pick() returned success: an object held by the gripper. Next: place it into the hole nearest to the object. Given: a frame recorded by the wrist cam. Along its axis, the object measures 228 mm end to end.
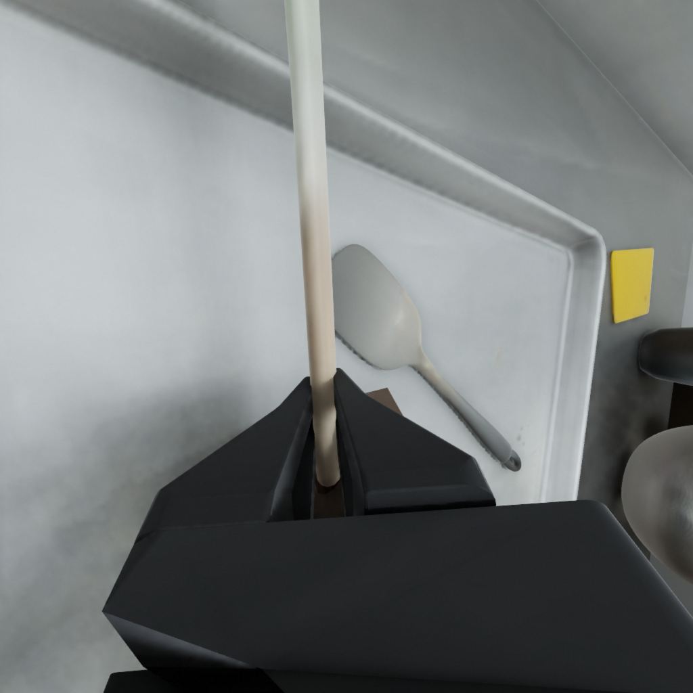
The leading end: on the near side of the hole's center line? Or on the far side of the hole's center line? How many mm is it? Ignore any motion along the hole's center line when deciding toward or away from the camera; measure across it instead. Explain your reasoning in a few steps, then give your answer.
Leading end at (329, 476), hole at (328, 470)
Gap along the axis ≈ 1.0 mm
Pushed straight in, it lands at (329, 478)
Its miss has a component of 7.9 px to the near side
Scale that way ≈ 1.53 px/mm
Offset = 7.9 / 1.53 = 5.2 mm
Answer: near side, 5.2 mm
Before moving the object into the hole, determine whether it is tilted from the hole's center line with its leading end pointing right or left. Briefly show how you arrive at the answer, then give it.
Leading end at (329, 476)
50 mm back along its center line: (321, 342)
If it were straight, that would be at (292, 347)
The difference has a component of 28.7 px right
At about 3.05 px/mm, that's 28.7 / 3.05 = 9.4 mm
Its rear end leans asin(9.4 / 50) = 11° that way, so its leading end points left
Answer: left
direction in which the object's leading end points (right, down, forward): [0.04, 0.97, 0.25]
